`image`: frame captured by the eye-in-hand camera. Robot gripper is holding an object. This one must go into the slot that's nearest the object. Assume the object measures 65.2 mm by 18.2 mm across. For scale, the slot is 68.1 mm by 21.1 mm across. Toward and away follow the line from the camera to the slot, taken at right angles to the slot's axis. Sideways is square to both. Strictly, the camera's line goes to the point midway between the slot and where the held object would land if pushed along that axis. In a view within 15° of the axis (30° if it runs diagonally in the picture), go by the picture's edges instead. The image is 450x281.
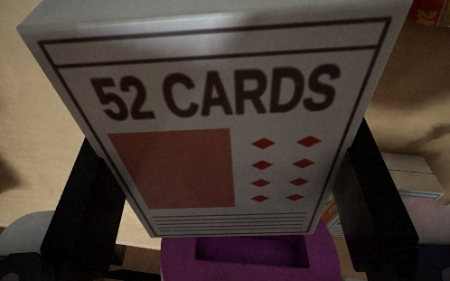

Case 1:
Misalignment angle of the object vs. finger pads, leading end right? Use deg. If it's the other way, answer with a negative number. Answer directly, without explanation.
0
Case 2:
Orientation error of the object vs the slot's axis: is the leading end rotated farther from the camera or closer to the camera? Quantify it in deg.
7° farther
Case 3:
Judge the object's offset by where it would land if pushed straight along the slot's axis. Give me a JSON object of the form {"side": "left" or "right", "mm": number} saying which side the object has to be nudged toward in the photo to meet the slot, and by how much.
{"side": "right", "mm": 16.2}
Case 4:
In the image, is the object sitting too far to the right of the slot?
No
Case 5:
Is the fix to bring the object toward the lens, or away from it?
Away from the lens, 20.9 mm.
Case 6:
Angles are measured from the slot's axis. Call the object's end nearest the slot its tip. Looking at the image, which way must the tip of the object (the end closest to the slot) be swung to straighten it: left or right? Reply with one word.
left
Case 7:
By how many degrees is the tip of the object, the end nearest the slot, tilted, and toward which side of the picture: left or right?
11° to the right
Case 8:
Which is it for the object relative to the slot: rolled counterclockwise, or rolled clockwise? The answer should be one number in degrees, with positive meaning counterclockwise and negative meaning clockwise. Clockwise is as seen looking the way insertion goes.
1
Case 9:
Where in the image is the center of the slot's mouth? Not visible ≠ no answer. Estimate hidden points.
(252, 246)
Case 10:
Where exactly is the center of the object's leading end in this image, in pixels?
(230, 215)
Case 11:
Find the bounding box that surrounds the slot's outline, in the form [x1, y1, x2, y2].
[194, 224, 310, 268]
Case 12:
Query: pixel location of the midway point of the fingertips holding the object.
(222, 124)
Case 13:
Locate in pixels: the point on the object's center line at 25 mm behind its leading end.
(226, 183)
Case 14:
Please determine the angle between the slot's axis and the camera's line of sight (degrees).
26
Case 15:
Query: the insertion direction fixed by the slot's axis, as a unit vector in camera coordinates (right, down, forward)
[-0.15, 0.67, 0.73]
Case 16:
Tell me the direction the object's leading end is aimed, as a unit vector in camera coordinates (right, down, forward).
[0.08, 0.66, 0.75]
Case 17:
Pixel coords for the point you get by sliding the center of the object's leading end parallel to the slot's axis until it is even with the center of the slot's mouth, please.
(212, 261)
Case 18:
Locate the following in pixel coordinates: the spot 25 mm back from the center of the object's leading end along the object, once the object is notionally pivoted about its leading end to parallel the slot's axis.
(242, 183)
